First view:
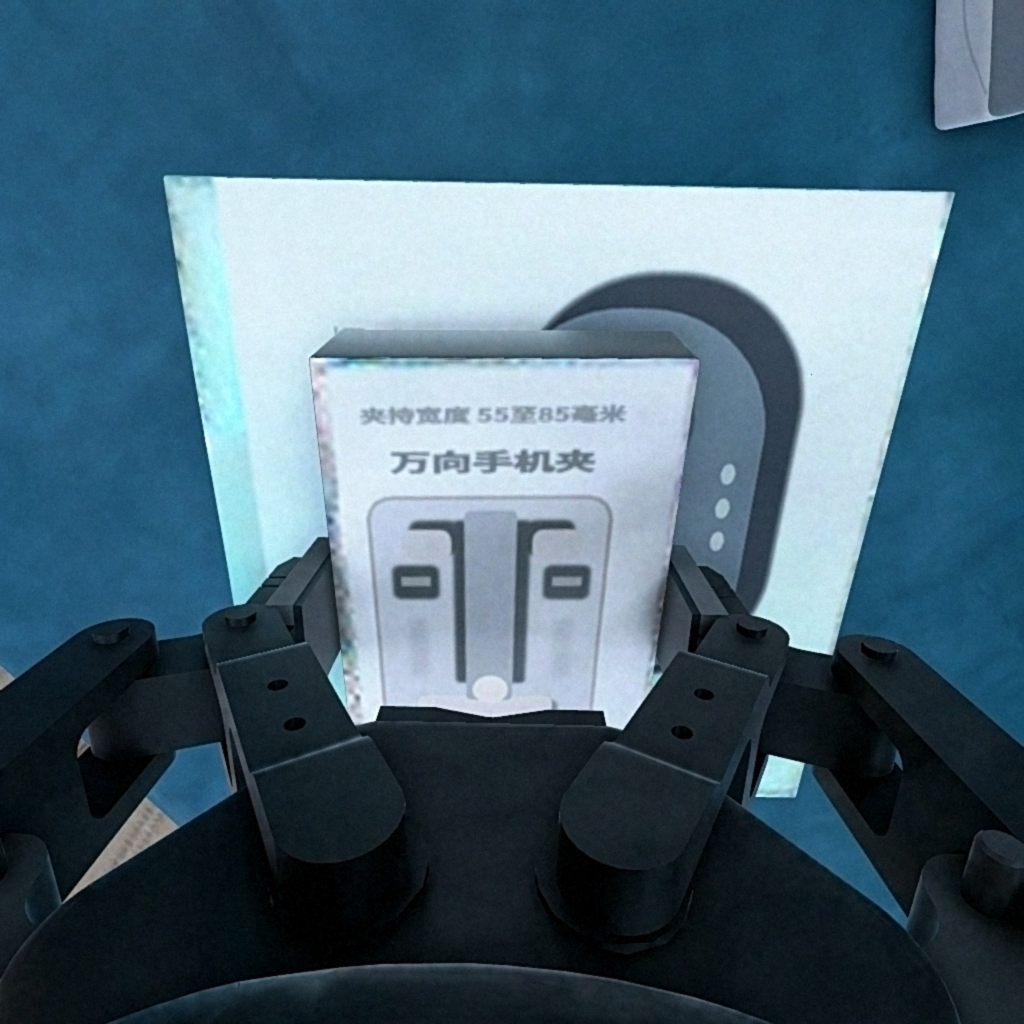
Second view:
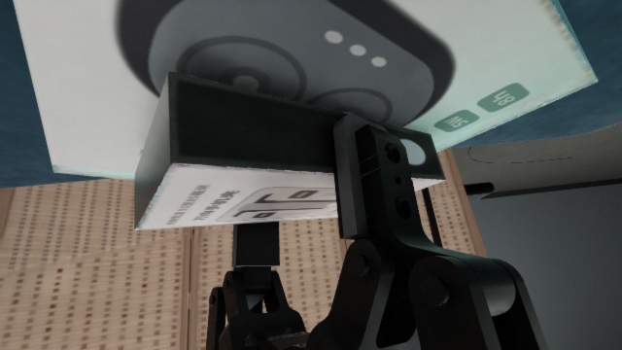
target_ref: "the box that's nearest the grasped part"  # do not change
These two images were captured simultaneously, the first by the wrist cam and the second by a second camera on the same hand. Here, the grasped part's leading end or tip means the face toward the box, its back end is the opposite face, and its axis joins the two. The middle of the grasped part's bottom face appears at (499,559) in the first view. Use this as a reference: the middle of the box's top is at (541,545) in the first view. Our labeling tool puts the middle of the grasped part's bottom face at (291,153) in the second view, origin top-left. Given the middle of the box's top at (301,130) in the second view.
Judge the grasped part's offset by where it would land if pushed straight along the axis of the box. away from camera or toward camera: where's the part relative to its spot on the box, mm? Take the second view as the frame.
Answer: away from camera, 9.1 mm

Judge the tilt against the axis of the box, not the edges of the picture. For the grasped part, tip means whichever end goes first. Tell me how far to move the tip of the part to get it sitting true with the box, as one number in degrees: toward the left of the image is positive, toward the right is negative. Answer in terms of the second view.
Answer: -4°

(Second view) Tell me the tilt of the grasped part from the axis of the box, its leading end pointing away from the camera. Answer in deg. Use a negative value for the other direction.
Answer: -2

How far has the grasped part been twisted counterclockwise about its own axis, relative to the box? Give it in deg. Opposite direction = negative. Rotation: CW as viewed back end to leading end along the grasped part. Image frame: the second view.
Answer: 0
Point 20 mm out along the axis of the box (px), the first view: (544,584)
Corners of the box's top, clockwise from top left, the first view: (157,170), (958,189), (801,800), (260,786)
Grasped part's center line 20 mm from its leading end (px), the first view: (497,607)
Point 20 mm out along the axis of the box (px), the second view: (306,176)
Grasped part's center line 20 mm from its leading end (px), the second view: (299,197)
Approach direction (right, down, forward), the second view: [-0.11, -0.93, 0.34]
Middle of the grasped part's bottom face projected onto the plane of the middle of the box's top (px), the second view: (290,141)
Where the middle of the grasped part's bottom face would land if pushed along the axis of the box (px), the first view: (500,549)

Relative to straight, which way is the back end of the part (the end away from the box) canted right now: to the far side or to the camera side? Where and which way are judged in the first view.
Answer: Far side

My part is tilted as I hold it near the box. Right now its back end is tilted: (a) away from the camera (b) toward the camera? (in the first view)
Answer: a

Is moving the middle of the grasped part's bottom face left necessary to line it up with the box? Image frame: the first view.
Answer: No

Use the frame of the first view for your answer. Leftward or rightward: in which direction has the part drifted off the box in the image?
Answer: Leftward
